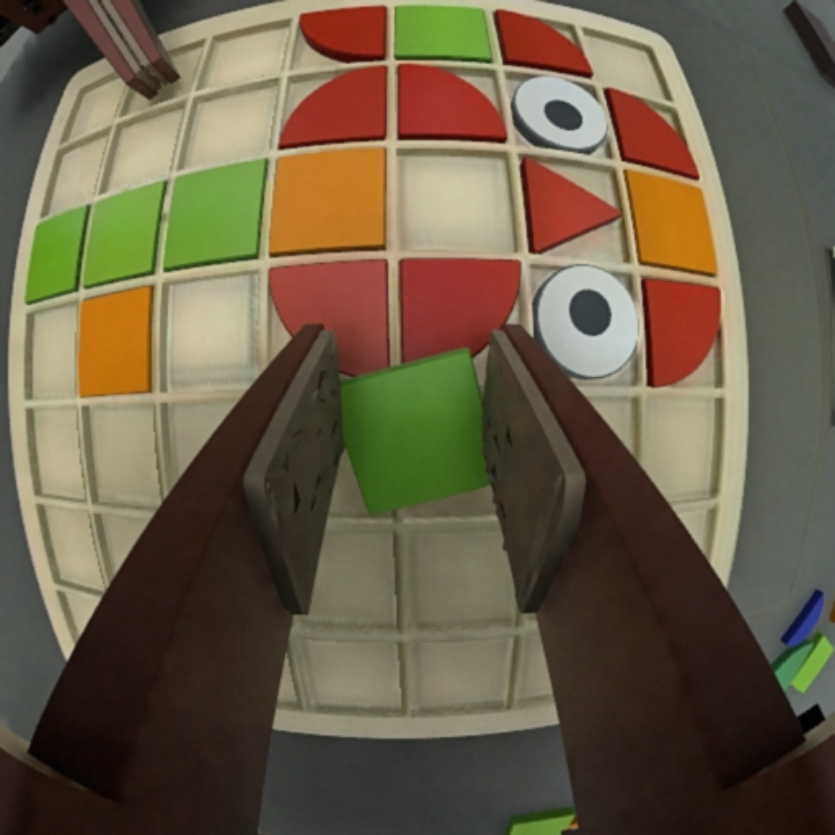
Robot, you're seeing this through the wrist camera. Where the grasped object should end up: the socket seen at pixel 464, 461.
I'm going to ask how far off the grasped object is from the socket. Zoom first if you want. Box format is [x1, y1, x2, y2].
[270, 170, 620, 520]
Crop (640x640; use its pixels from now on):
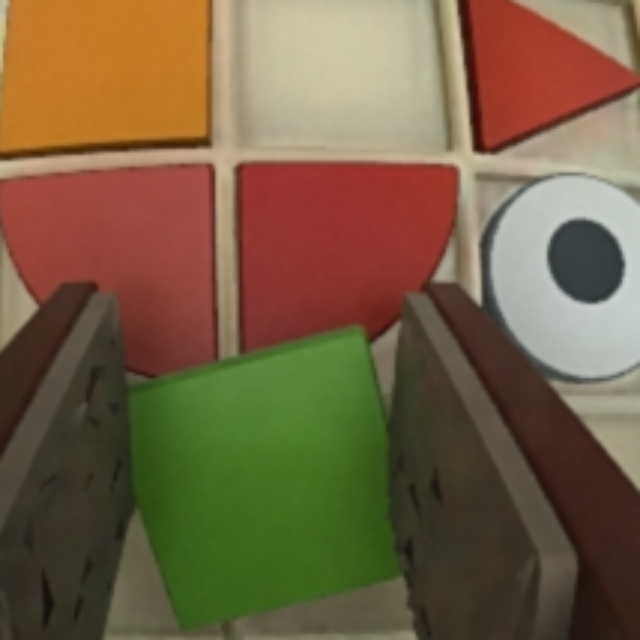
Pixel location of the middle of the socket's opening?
x=354, y=532
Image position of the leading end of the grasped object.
x=267, y=477
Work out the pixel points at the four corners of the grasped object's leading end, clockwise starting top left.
x=110, y=390, x=359, y=323, x=413, y=556, x=184, y=614
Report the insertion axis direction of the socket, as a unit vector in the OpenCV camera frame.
[-0.02, -0.06, 1.00]
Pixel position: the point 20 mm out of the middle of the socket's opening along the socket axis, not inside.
x=383, y=570
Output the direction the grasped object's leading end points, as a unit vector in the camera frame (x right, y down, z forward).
[-0.02, -0.25, 0.97]
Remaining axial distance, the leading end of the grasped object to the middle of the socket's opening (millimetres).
Can't tell exactly from nearly end-on: roughly 0 to 11 mm. A side view would help.
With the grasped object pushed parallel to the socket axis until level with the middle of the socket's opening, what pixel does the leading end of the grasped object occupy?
x=266, y=471
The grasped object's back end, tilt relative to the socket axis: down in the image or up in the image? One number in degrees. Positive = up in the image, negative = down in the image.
-11
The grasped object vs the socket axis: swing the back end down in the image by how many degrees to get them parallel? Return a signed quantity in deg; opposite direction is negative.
-11
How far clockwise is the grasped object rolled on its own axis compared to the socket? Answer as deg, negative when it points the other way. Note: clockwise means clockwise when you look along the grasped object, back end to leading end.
-14
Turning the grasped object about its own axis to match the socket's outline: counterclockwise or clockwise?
Clockwise
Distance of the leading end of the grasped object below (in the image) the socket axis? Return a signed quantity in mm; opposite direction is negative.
-7.0
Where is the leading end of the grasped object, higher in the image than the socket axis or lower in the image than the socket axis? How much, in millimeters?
7.0 mm higher
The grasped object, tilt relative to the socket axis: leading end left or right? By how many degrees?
0 deg
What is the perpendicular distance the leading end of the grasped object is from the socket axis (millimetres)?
12.3
